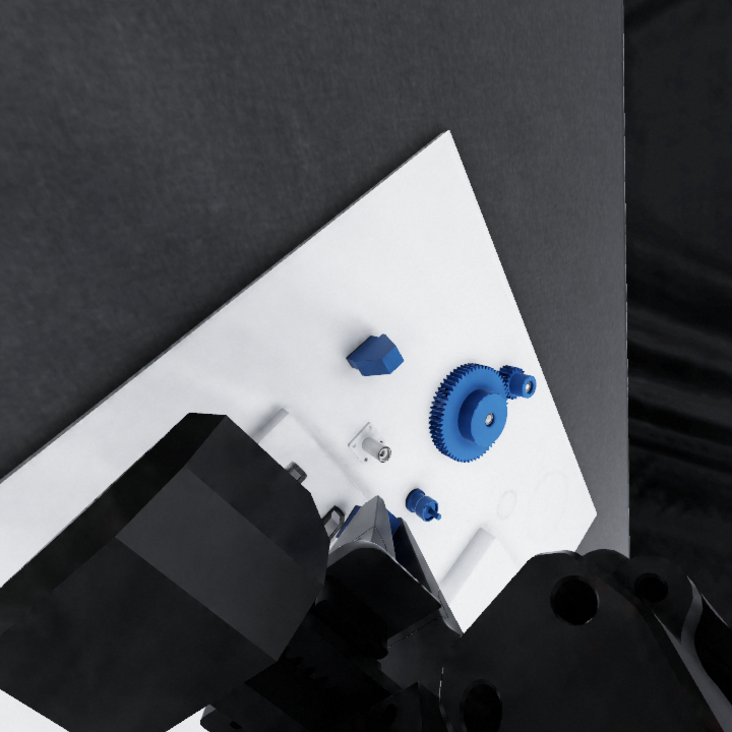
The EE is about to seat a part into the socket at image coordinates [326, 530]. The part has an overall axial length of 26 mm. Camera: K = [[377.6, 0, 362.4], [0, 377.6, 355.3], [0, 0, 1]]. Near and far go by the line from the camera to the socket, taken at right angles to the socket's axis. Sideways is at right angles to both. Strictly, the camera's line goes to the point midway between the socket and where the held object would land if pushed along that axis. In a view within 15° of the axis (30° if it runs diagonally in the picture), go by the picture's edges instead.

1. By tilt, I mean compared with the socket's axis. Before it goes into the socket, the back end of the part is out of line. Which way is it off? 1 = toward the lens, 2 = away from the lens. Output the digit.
1
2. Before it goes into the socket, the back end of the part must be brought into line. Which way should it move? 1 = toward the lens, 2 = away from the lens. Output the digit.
2
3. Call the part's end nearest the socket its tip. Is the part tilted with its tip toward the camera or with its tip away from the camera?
It's tilted 19° with its tip away from the camera.
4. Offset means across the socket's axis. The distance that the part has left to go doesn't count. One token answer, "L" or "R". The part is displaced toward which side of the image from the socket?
R
